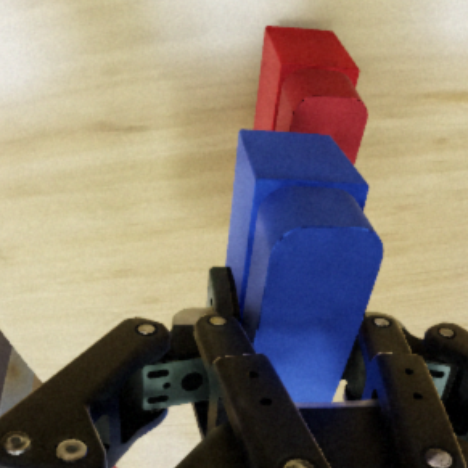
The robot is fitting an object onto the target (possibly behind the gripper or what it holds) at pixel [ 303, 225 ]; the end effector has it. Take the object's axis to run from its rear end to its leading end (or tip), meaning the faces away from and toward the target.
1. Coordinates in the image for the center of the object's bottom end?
(262, 287)
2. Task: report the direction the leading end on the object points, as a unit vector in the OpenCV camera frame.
[0.02, -0.53, 0.85]
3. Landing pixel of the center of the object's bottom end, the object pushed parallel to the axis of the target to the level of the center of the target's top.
(255, 238)
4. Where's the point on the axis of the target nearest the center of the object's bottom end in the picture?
(315, 274)
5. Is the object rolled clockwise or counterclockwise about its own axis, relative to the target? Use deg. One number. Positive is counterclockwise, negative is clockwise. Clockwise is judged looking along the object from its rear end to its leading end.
-1.4
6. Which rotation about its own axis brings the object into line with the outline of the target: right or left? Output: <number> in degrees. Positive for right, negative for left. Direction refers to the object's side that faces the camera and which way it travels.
-1.4
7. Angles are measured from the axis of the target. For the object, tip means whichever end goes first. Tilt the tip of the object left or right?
Right
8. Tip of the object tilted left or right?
Left
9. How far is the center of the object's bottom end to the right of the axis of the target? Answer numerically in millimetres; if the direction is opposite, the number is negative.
-21.2
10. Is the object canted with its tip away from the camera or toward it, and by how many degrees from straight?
Tip away from the camera, 14.0°
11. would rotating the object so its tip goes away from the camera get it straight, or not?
no
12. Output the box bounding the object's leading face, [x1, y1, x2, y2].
[209, 128, 331, 392]
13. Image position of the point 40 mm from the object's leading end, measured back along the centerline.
(278, 362)
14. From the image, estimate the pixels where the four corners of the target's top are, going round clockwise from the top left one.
(295, 93), (374, 99), (305, 310), (251, 311)
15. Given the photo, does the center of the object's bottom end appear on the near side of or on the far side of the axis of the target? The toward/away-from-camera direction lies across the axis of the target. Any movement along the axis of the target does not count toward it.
Far side
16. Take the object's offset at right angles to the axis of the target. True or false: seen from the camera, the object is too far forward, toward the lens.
False
